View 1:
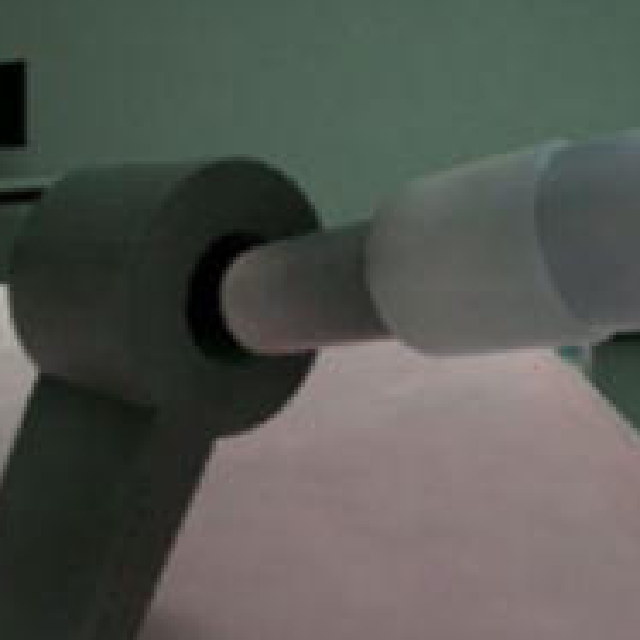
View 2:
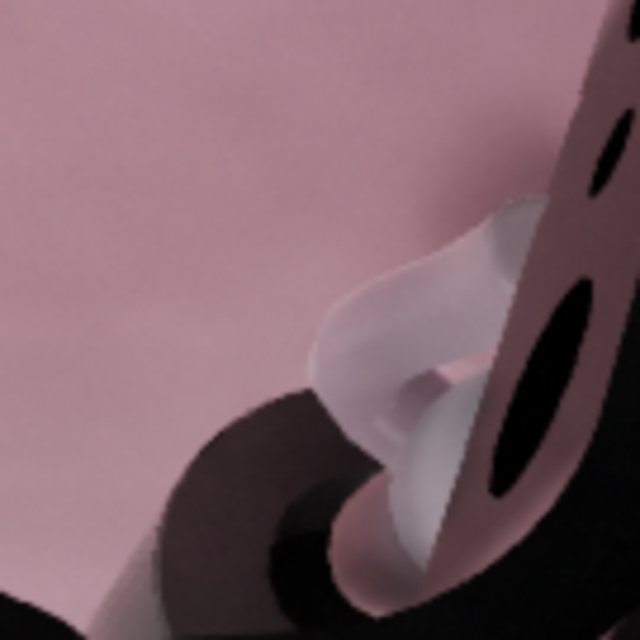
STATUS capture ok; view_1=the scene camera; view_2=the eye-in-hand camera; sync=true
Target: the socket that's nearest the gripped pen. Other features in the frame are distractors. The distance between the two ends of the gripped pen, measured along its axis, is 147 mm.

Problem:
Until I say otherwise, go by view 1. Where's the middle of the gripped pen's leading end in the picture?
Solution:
[254, 302]

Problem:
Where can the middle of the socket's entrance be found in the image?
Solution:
[240, 299]

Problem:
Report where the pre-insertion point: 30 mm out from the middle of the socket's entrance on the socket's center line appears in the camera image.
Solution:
[492, 339]

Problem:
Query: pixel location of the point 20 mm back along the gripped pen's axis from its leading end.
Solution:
[412, 276]

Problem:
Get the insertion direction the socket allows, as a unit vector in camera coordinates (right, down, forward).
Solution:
[-0.77, -0.15, 0.62]

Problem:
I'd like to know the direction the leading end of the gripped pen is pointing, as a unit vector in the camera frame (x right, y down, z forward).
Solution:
[-0.74, 0.08, 0.67]

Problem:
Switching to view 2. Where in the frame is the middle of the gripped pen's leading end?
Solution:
[398, 550]

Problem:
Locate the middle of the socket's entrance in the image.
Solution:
[371, 563]

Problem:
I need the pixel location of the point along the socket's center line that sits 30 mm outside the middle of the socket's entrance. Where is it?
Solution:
[516, 373]

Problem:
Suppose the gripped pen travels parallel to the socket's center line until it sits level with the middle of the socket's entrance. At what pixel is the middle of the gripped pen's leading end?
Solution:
[383, 569]

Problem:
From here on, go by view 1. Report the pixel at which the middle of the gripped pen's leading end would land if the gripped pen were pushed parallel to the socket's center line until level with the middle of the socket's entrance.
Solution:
[233, 299]

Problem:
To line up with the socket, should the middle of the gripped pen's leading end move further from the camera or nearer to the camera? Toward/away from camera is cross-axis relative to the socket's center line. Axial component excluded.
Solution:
Further

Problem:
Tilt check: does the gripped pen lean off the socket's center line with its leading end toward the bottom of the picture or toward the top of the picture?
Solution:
Down

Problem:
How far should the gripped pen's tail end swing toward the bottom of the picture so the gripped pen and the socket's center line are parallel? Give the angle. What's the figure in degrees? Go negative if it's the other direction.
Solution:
12

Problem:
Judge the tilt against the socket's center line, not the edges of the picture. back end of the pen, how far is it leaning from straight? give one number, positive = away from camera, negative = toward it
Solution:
-4°

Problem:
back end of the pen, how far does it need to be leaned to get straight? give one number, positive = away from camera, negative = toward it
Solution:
+4°
